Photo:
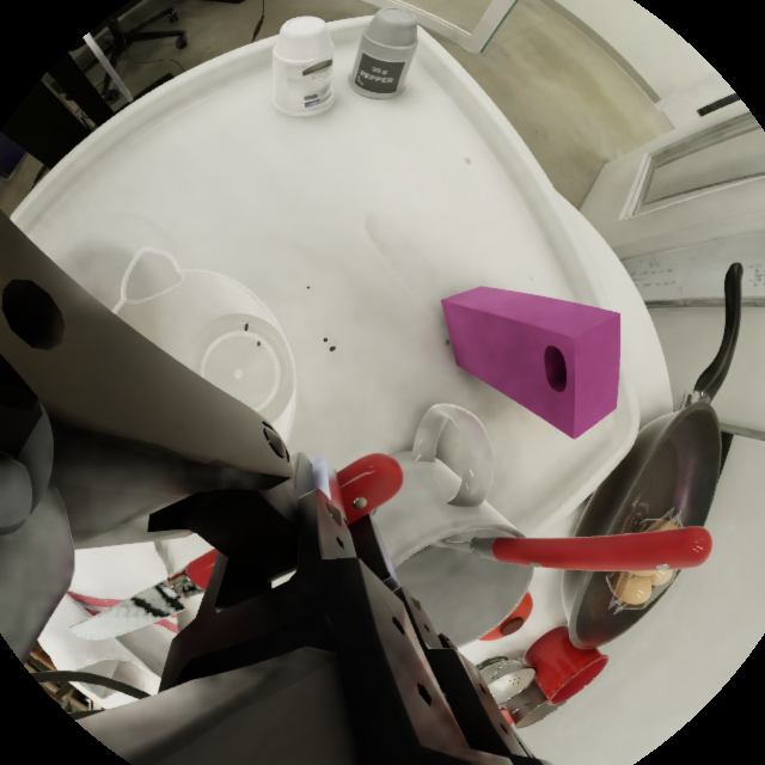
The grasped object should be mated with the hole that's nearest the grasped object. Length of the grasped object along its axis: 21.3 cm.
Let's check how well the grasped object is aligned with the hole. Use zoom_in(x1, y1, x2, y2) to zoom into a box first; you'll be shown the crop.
zoom_in(360, 290, 700, 630)
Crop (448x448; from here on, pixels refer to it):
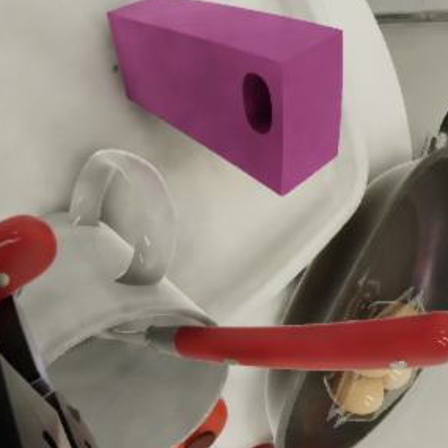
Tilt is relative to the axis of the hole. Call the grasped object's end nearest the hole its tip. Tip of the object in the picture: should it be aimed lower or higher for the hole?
lower
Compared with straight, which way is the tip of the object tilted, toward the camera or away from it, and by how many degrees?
Toward the camera, 3°
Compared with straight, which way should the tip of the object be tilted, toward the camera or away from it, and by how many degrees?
Away from the camera, 3°
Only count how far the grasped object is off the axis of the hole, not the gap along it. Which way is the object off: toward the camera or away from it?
Away from the camera, 3 mm.
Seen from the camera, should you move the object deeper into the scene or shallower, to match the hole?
Shallower
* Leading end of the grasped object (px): (52, 228)
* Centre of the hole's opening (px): (257, 104)
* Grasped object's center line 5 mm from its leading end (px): (34, 240)
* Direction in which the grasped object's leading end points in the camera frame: [0.84, -0.53, 0.13]
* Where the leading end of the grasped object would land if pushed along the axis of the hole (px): (258, 121)
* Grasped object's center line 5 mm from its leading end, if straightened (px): (33, 237)
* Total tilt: 9°
